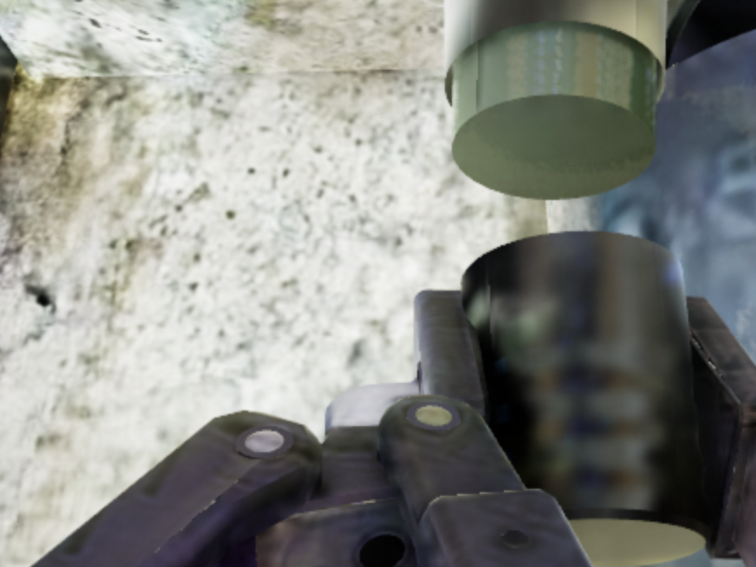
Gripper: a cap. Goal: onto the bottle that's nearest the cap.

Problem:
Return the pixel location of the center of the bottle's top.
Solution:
[552, 151]
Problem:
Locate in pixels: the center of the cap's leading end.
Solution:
[569, 282]
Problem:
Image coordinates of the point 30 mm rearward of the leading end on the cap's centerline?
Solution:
[583, 489]
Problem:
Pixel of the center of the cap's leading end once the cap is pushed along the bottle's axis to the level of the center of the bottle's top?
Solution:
[570, 197]
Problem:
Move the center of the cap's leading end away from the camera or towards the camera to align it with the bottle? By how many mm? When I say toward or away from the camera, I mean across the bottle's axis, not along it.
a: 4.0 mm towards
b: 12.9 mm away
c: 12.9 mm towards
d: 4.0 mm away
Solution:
c
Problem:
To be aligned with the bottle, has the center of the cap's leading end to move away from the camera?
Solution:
no
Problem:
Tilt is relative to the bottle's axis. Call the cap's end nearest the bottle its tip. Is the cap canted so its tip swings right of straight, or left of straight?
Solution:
Left
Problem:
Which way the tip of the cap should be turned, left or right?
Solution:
It should be turned to the right.
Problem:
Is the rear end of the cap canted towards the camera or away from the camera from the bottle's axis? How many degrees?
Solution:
towards, 1°
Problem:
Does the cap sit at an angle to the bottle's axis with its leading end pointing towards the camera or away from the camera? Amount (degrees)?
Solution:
away, 1°
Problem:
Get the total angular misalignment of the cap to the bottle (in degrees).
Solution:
4°
